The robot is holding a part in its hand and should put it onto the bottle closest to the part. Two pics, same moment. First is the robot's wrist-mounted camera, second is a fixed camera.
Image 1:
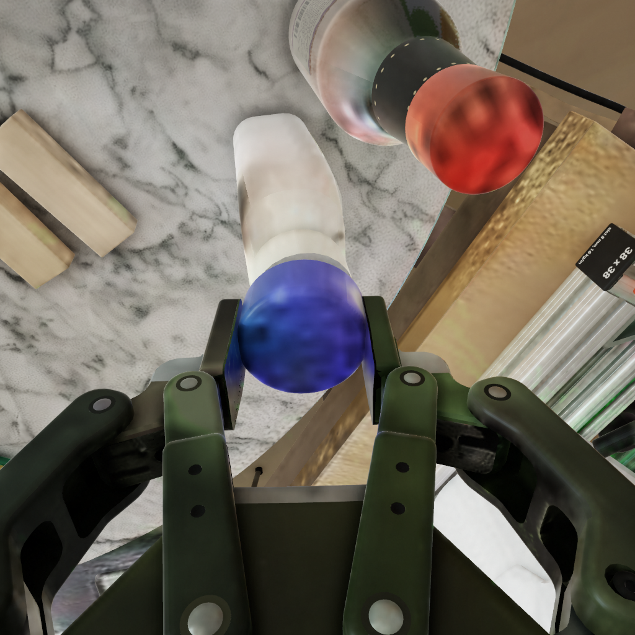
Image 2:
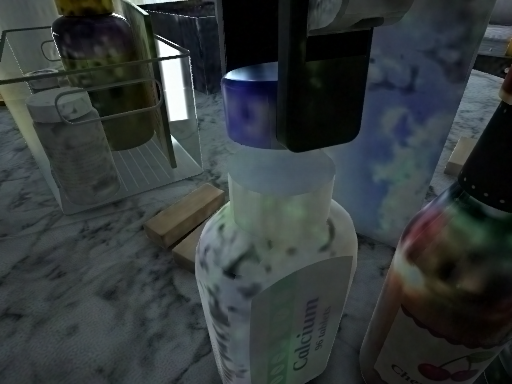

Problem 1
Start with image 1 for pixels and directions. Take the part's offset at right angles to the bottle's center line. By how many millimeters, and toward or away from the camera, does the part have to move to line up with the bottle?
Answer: 3.3 mm away from the camera.

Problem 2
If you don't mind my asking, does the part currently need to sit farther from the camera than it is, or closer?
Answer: farther

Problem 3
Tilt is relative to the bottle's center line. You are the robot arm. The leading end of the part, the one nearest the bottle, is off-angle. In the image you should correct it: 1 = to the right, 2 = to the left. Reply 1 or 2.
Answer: 2

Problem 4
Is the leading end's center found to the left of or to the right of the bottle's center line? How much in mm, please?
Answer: left, 1.0 mm

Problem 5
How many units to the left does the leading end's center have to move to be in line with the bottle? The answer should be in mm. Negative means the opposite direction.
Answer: -1.0

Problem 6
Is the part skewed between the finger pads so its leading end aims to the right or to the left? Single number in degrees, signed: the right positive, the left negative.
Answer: 0.0
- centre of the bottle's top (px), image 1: (303, 300)
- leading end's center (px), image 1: (303, 313)
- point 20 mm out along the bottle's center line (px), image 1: (312, 335)
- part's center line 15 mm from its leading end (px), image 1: (303, 342)
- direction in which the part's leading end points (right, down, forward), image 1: [-0.02, -0.59, 0.81]
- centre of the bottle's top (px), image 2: (280, 164)
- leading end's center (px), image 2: (288, 126)
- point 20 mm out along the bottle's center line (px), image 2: (283, 106)
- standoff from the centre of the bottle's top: 12.3 mm
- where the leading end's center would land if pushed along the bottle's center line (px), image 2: (286, 160)
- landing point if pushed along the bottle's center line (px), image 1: (298, 292)

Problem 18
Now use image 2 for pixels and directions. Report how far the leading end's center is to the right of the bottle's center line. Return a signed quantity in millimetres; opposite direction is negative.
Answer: 2.0
